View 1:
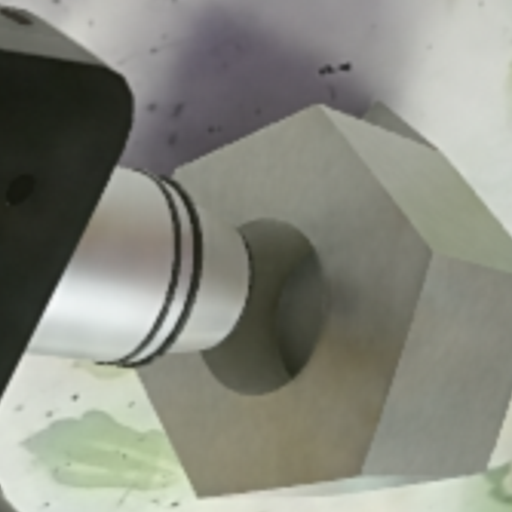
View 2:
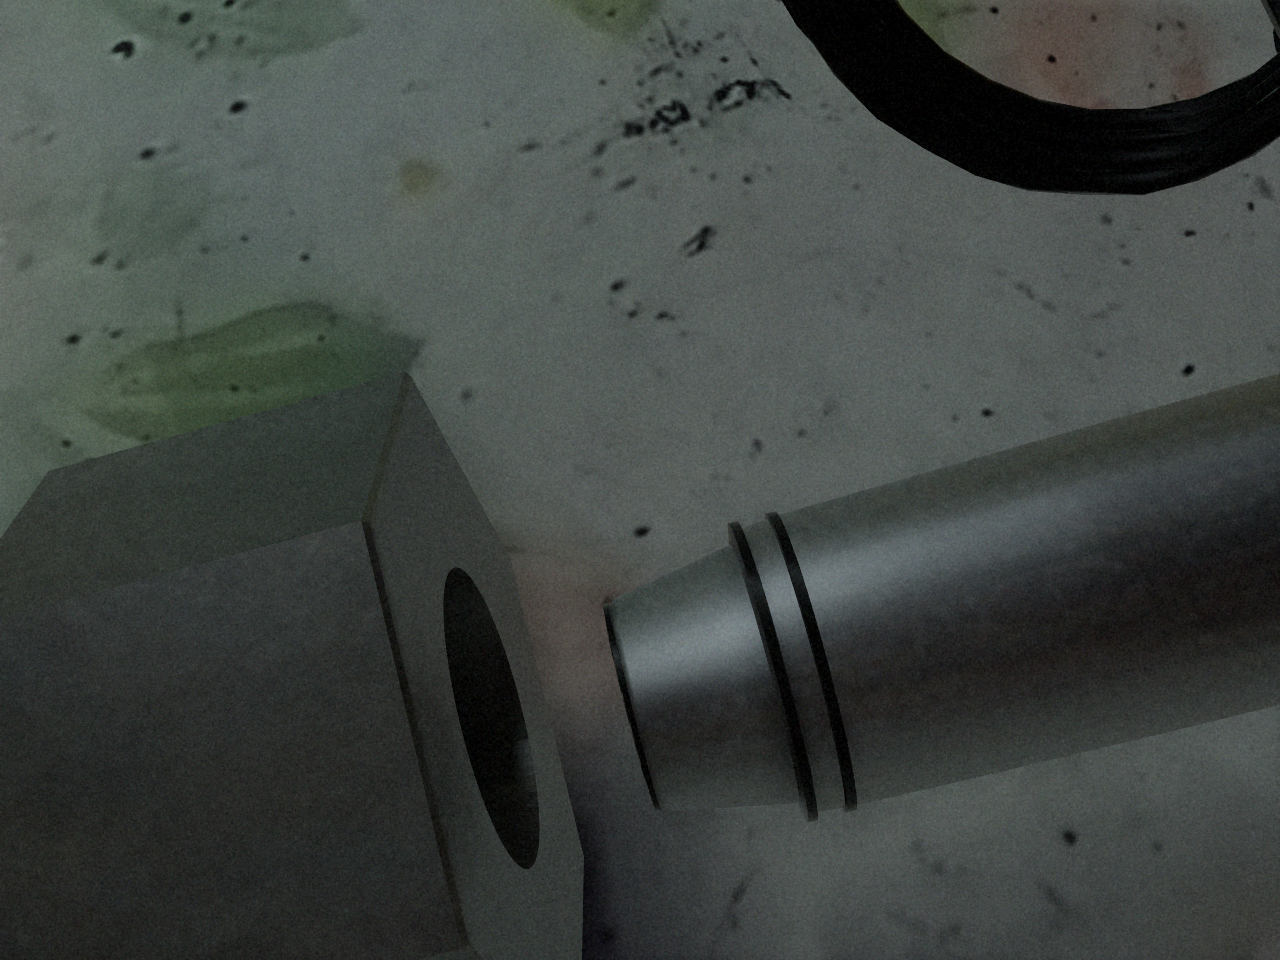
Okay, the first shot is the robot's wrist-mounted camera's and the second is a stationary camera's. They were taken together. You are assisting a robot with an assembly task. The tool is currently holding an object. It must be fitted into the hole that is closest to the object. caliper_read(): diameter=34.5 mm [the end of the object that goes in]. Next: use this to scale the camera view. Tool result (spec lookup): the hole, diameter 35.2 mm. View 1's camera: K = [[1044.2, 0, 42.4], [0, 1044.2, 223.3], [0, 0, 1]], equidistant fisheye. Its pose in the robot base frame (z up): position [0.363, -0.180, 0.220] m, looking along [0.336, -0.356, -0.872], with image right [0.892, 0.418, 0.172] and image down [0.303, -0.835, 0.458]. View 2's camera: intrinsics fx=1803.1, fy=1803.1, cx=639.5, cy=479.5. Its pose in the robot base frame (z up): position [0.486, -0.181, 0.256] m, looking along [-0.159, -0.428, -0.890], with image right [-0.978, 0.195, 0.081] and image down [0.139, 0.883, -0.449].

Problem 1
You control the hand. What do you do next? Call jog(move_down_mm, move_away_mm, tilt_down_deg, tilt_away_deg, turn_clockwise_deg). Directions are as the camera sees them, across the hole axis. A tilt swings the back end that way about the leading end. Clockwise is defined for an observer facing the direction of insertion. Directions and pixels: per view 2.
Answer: jog(-2.9, 1.8, 0, -6, 0)
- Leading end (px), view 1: x=211, y=285
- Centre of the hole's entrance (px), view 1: x=257, y=306
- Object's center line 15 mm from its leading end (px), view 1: x=146, y=272
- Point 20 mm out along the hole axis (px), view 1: x=183, y=294
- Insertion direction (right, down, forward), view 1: [0.81, 0.16, 0.56]
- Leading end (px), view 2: x=628, y=707
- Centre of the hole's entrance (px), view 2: x=493, y=716
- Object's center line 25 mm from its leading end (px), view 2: x=842, y=651
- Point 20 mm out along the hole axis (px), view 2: x=661, y=672
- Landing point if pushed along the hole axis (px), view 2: x=496, y=741
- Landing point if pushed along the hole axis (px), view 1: x=267, y=294

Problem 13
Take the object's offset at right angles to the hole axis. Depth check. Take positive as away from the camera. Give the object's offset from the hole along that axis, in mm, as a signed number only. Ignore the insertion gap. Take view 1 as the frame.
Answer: -2

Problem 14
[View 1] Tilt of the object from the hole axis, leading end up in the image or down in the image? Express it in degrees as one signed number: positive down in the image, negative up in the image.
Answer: 1

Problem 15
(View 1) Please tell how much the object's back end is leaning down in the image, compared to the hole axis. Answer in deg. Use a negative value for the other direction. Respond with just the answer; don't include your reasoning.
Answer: -1
